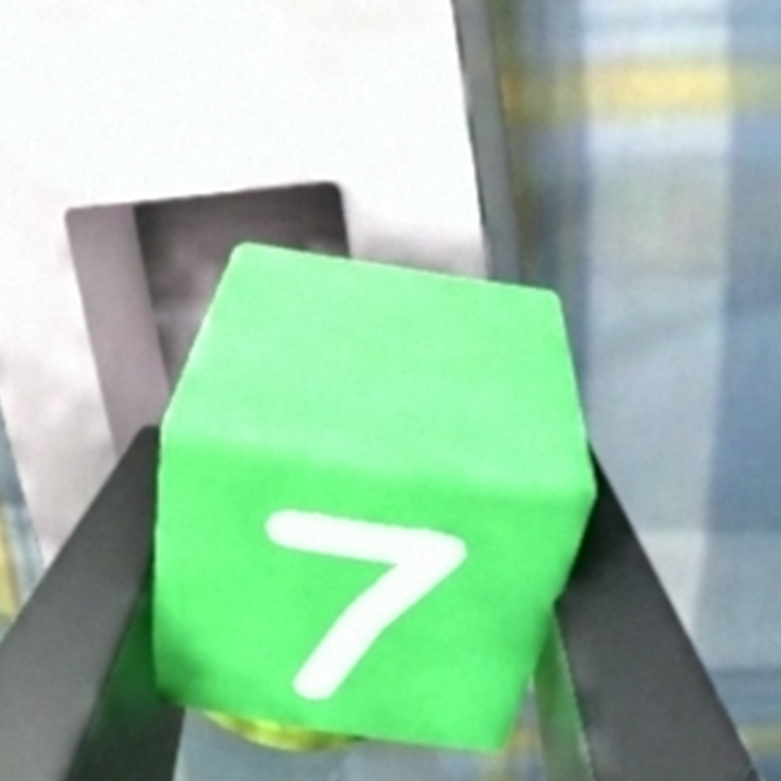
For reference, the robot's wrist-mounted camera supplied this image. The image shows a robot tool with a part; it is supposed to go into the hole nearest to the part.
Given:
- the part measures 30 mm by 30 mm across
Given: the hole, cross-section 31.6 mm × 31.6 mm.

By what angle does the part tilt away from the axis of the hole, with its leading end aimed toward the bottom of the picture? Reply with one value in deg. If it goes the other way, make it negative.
-9

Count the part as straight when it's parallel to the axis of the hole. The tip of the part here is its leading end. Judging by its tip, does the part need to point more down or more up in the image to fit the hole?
down

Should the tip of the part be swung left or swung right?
It should be swung right.

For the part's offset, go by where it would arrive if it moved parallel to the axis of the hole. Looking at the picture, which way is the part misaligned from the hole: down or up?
Down

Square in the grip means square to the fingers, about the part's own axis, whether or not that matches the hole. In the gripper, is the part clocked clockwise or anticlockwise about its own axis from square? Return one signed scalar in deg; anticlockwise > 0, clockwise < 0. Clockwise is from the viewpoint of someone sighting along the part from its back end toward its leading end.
-10

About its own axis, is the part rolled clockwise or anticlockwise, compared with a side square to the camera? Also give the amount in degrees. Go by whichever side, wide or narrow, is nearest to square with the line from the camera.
3 degrees clockwise

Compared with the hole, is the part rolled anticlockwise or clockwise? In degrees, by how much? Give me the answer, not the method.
18 degrees clockwise

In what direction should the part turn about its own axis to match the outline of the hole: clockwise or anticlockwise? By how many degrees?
18 degrees anticlockwise

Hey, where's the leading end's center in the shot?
(375, 400)

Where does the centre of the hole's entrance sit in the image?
(219, 337)

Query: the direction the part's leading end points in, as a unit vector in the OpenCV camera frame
[0.07, -0.34, 0.94]

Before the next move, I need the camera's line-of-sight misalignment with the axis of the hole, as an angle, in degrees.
28

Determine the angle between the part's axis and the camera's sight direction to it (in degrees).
33

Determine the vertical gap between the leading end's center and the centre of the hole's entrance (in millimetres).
8.2

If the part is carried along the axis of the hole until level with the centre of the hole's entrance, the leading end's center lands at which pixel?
(389, 369)
